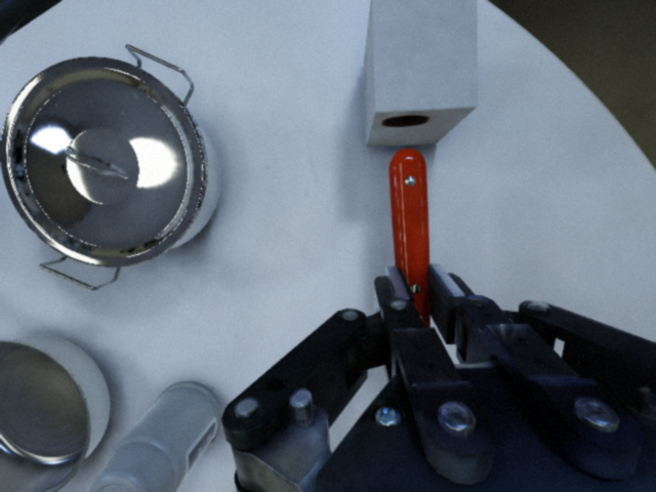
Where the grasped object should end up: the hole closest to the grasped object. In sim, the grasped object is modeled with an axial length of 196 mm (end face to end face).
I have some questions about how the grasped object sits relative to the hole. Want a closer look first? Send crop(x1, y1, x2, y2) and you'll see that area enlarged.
crop(330, 100, 530, 300)
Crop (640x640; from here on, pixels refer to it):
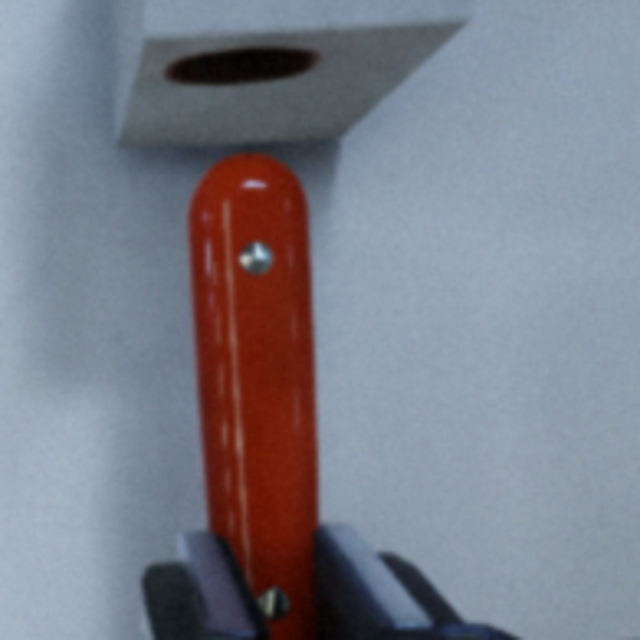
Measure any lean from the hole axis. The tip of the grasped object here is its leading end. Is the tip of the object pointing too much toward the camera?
No
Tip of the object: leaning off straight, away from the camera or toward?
Away
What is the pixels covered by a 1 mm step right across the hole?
7.0
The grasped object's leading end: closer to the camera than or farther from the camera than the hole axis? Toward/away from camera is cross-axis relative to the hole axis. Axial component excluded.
Farther
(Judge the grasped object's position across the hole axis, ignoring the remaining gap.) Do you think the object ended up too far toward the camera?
No
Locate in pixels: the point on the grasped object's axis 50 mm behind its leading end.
x=259, y=486
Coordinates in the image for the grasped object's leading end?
x=243, y=154
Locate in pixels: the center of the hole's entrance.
x=241, y=67
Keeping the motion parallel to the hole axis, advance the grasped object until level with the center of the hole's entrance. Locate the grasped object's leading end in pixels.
x=241, y=73
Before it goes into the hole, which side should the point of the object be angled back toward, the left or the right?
It should be angled back toward the right.
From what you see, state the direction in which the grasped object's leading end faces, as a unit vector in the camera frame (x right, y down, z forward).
[-0.05, -1.00, -0.01]
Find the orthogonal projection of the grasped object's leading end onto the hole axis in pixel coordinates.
x=242, y=150
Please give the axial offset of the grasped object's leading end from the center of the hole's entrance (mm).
12.0 mm
